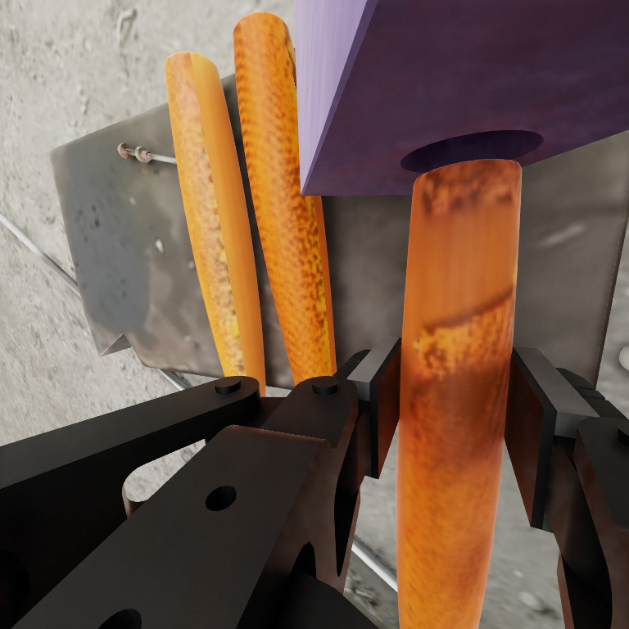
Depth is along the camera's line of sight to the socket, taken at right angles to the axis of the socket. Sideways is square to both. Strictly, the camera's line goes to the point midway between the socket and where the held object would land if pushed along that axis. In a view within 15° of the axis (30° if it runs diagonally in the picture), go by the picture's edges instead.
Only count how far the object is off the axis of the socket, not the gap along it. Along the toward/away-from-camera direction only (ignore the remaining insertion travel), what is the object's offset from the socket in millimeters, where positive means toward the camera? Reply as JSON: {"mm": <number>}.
{"mm": -4.1}
